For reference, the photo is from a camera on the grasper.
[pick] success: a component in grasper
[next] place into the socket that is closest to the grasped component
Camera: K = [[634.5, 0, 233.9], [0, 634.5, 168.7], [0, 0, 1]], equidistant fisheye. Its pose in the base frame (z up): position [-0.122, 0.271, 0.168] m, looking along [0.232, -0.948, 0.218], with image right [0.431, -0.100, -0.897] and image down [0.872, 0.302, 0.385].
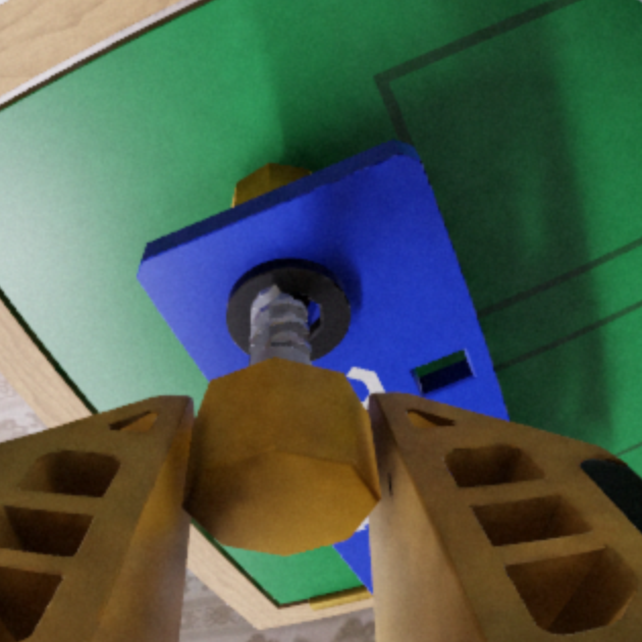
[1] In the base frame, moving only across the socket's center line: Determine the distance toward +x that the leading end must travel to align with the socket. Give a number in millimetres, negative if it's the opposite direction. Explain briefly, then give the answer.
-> Move to the right ≈ 1.6 mm, along [0.37, -0.05, -0.93]
Move further from the camera ≈ 5.9 mm, along [0.92, -0.13, 0.37]
x: 1.6 × 0.37 + 5.9 × 0.92 = 6.0 mm
Final answer: 6.0
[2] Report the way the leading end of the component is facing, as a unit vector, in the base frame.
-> [-0.14, -0.99, -0.01]
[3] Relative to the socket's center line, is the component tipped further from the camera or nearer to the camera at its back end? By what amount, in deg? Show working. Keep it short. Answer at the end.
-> If it were straight, the component would be seen about 37° from end-on
It's seen about 37° from end-on
Its back end leans 37 - 37 = 0°
Final answer: 0°
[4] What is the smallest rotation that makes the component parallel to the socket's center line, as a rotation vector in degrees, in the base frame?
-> [-1, 0, 0]
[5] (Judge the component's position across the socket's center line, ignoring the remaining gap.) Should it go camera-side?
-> No.
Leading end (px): (279, 304)
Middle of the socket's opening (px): (288, 320)
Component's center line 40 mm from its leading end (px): (280, 480)
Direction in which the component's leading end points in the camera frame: [0.05, -0.42, 0.91]
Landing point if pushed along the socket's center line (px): (279, 296)
